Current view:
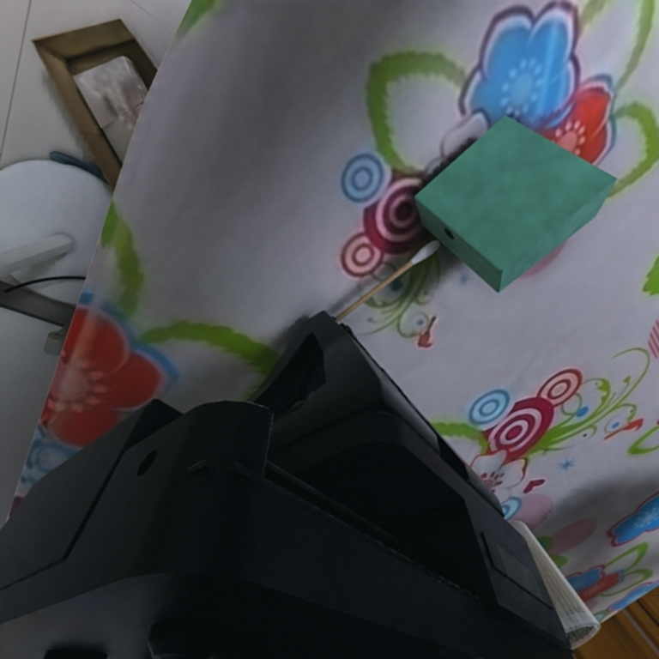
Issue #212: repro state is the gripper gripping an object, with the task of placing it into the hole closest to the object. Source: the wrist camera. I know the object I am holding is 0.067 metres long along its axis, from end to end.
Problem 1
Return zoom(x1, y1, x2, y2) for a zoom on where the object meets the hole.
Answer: zoom(370, 210, 490, 330)
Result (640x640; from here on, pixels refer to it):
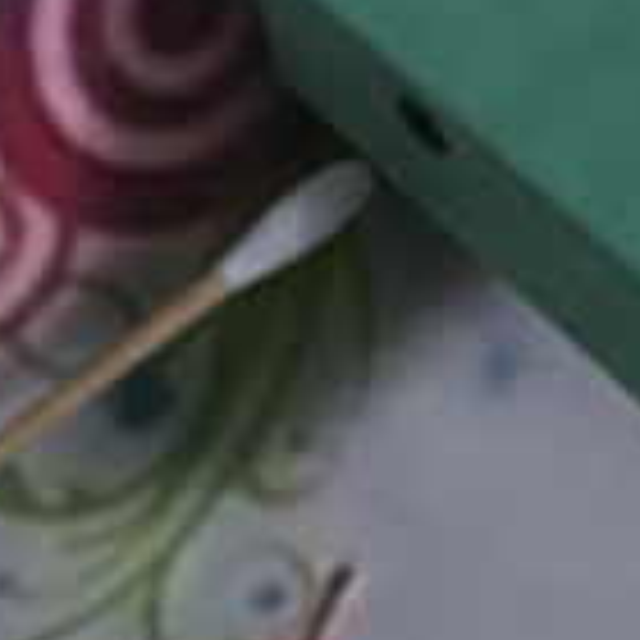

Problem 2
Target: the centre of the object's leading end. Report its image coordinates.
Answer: [369, 168]

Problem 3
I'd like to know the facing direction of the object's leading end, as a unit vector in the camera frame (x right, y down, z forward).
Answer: [0.78, -0.58, -0.24]

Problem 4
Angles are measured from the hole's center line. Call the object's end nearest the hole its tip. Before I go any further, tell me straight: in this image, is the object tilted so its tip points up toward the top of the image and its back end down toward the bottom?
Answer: No

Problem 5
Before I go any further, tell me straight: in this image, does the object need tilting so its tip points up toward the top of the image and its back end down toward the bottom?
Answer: Yes

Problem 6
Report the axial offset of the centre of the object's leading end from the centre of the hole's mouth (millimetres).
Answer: 3 mm

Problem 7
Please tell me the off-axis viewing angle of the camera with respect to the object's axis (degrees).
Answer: 81 degrees

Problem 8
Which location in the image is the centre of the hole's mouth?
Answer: [421, 125]

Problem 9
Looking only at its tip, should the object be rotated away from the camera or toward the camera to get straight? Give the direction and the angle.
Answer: Away from the camera, 4°

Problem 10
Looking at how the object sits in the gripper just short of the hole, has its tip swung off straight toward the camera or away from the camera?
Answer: Its tip has swung 4° toward the camera.

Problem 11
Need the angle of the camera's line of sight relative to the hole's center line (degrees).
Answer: 74 degrees

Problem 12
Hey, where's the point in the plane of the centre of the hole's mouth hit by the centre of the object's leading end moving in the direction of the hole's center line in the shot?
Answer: [403, 140]

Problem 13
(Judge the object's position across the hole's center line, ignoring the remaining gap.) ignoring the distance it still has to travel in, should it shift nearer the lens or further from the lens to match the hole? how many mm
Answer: nearer the lens, 6 mm

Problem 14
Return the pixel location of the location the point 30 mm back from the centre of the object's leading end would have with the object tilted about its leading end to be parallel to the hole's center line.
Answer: [34, 453]
